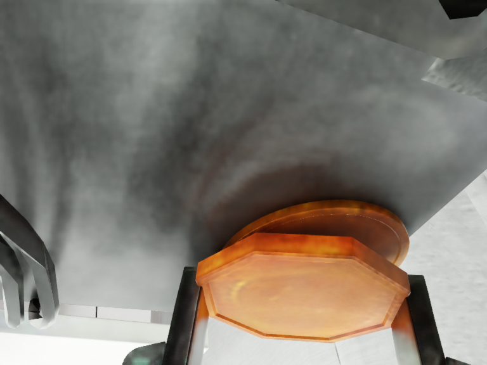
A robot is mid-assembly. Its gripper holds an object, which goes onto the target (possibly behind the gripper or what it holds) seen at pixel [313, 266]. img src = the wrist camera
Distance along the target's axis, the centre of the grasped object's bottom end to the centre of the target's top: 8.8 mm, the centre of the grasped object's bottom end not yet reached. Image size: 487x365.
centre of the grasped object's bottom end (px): (299, 285)
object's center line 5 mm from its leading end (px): (299, 299)
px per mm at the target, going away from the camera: 1.4
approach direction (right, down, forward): [-0.10, -0.75, 0.65]
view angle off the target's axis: 61.5°
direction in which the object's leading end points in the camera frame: [0.08, -0.77, 0.63]
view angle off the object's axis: 63.7°
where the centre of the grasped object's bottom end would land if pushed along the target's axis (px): (294, 262)
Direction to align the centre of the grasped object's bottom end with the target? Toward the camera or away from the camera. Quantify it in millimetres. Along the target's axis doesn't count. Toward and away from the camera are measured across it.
5.6 mm away
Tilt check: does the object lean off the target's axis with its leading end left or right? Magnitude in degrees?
10.5° right
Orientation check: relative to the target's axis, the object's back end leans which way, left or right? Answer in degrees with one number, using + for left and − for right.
+10.5
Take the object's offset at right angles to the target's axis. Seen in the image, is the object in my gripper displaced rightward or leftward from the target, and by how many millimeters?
Leftward, 6.0 mm
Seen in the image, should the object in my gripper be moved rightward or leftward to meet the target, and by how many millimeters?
Rightward, 6.0 mm
